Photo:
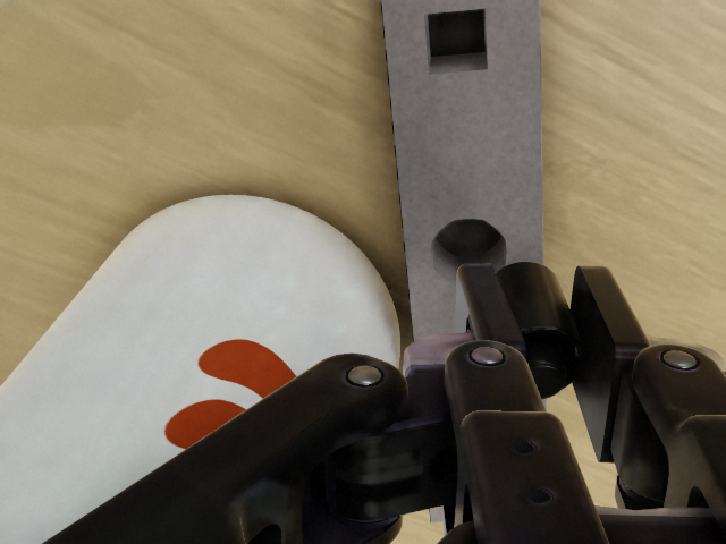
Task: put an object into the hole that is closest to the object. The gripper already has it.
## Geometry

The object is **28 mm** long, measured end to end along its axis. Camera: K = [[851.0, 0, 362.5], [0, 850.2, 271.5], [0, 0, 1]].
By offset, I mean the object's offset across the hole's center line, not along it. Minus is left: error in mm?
11.2 mm
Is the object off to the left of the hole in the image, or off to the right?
It's off to the right.
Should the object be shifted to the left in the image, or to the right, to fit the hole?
It should be shifted to the left.
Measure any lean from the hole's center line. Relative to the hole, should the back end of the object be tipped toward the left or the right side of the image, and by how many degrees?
Toward the left side, 2 degrees
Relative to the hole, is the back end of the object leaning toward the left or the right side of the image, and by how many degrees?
Toward the right side, 2 degrees
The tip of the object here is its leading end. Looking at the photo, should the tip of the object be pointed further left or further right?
It should be pointed further right.
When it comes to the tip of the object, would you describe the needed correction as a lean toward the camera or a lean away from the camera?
Away
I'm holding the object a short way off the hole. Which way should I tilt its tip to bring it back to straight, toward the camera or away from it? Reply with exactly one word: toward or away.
away
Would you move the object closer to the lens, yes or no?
No
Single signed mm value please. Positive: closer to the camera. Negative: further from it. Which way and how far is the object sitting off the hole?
2.1
